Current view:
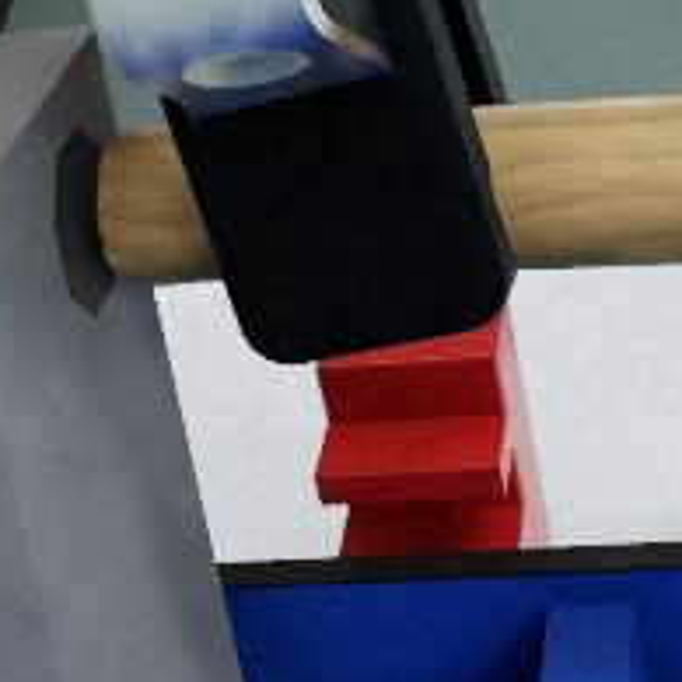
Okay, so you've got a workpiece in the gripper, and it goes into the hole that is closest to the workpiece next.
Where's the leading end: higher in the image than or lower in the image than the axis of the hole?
higher
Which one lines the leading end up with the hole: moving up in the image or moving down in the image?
down
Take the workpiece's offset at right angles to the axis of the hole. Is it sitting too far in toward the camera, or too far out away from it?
Too far out away from it
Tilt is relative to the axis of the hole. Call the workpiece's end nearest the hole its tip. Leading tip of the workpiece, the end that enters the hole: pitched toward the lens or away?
Away
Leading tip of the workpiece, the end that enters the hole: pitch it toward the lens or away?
Toward the lens
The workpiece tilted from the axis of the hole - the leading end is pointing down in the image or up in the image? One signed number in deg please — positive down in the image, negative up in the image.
-2
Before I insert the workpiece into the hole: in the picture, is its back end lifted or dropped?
Dropped
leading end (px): x=119, y=207
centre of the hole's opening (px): x=86, y=221
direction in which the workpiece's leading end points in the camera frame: [-0.94, 0.05, 0.33]
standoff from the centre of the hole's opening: 1.2 mm
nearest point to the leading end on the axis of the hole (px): x=100, y=220
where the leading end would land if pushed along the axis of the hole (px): x=105, y=208
